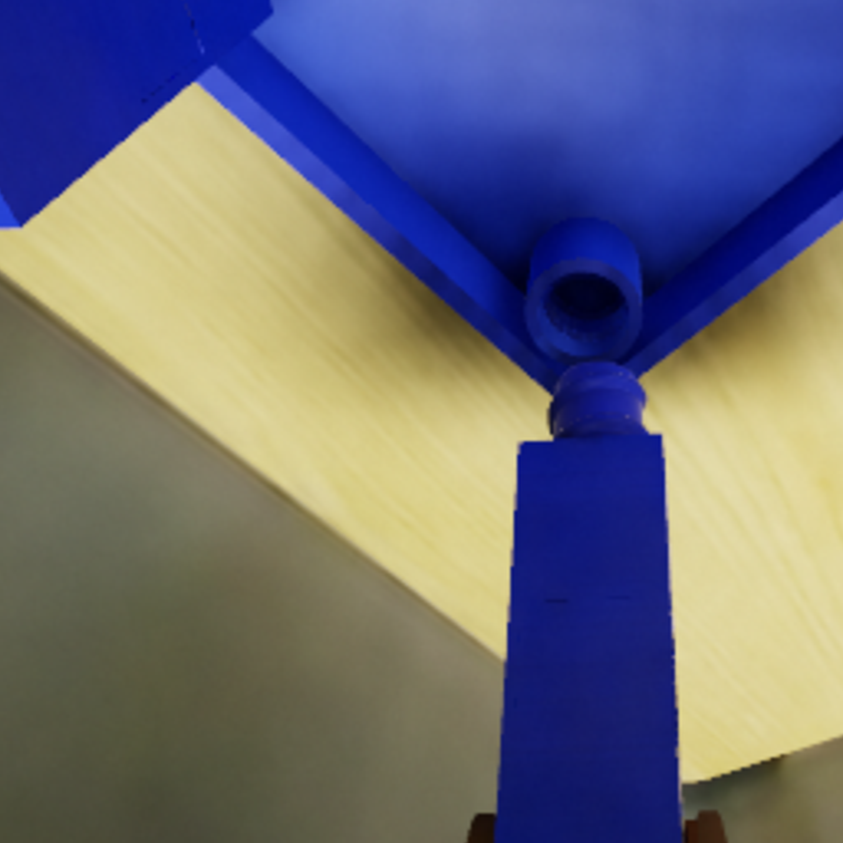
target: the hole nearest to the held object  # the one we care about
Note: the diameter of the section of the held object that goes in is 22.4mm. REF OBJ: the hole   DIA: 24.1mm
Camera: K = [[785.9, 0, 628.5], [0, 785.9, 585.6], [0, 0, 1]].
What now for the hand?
Tilt the held object's tail end 15.2° toward the camera, pivoting on its leading end. Shift the held object 4.2 mm left and 2.6 mm away from the camera. Then push it straight in.
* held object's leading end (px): (599,390)
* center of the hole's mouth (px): (583,315)
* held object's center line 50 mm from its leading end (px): (599,581)
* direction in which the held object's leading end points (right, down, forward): [-0.02, -0.89, 0.46]
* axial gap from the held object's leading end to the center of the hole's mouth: 39.1 mm
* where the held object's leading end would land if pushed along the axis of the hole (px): (599,307)
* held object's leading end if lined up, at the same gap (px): (581,399)
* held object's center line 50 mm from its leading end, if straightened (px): (598,540)
